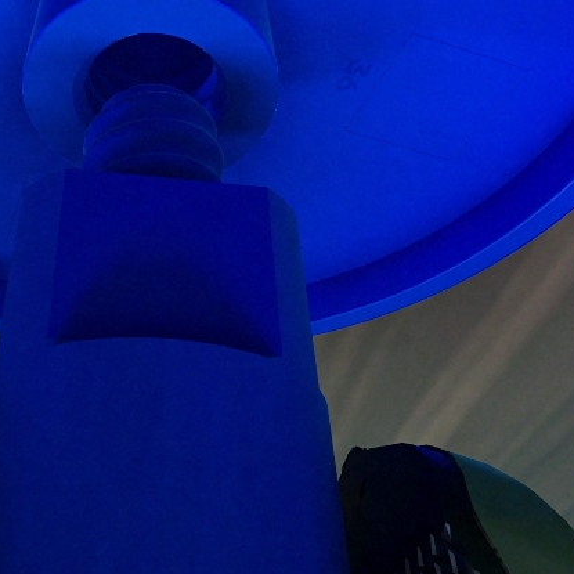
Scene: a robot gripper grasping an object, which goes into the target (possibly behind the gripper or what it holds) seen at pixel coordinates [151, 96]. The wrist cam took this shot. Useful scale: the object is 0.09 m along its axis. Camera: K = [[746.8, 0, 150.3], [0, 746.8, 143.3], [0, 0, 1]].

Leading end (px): (153, 118)
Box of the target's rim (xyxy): [74, 32, 228, 152]
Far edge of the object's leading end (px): (151, 153)
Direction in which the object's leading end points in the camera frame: [0.02, -0.76, 0.65]
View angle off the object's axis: 47°
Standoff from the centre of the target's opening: 5.8 mm
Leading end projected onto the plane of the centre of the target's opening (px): (153, 96)
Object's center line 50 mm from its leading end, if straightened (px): (145, 404)
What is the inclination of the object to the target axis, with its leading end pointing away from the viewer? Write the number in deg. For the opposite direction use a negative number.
-7
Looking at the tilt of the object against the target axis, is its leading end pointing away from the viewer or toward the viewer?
Toward
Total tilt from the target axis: 7°
